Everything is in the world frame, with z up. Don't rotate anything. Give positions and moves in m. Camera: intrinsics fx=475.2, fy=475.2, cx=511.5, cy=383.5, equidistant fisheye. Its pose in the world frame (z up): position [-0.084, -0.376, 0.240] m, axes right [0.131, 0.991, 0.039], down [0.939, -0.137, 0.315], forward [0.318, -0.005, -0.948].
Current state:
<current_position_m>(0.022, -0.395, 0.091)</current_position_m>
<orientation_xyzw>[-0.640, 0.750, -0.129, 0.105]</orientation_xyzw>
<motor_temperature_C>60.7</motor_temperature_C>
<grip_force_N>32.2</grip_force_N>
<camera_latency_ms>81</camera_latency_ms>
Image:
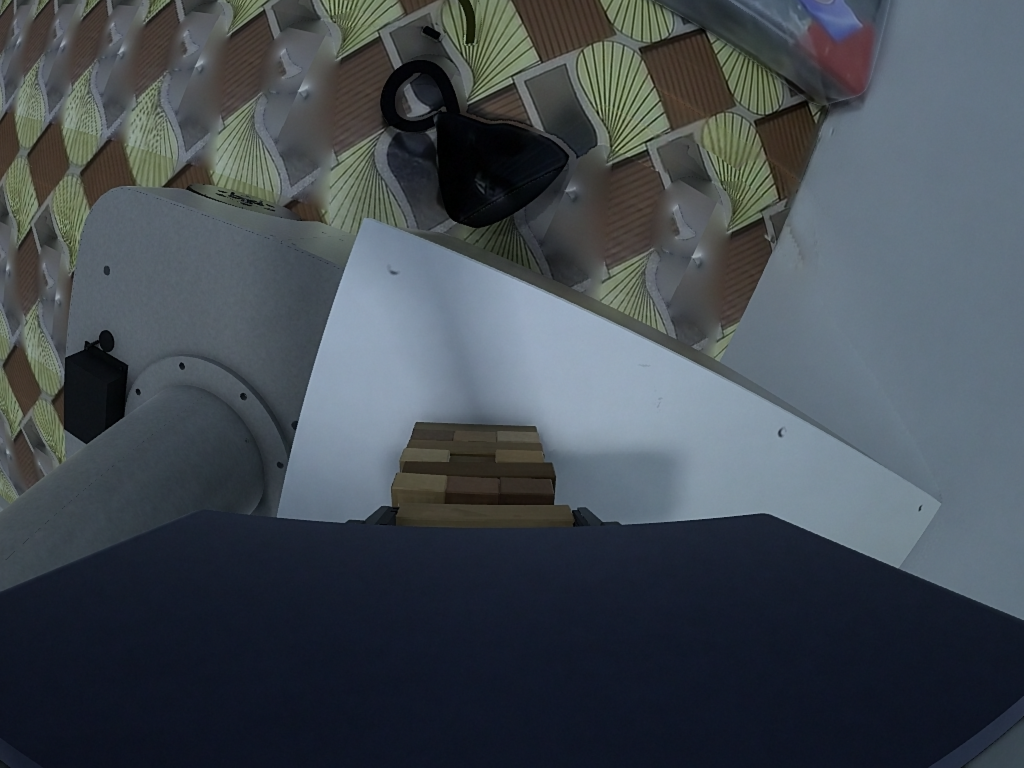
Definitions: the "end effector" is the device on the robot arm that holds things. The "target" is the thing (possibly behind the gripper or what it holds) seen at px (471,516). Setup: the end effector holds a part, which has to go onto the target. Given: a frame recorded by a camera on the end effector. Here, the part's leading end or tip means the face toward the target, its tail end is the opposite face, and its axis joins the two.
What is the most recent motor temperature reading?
60.7 C
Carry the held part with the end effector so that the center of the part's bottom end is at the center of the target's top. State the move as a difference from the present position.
(-0.002, -0.005, -0.008)
